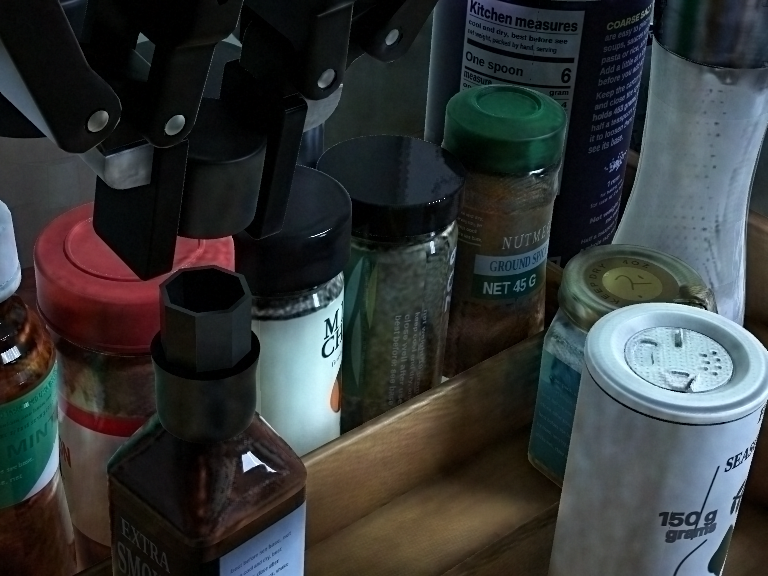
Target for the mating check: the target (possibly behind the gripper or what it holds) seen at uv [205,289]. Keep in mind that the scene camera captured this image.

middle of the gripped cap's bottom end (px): [197, 204]
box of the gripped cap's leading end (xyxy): [138, 171, 255, 239]
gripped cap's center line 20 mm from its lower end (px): [205, 128]
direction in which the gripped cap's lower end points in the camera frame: [-0.16, 0.78, 0.60]
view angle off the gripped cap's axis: 55°
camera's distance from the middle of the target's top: 33.5 cm
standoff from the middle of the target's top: 22.1 mm
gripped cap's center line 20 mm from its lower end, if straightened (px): [196, 124]
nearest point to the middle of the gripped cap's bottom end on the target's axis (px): [204, 207]
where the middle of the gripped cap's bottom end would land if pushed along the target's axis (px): [199, 286]
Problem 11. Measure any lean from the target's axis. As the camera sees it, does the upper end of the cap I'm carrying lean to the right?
Yes
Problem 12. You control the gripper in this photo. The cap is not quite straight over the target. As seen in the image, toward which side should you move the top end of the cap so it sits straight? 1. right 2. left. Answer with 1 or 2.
2
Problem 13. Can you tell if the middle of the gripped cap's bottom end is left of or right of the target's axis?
left
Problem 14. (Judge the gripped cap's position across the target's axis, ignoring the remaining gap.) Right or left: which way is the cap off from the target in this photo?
It's off to the left.
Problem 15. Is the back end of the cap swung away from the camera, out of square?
No
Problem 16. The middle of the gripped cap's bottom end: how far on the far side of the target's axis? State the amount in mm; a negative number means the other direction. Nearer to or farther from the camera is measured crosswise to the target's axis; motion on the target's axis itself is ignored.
1.2
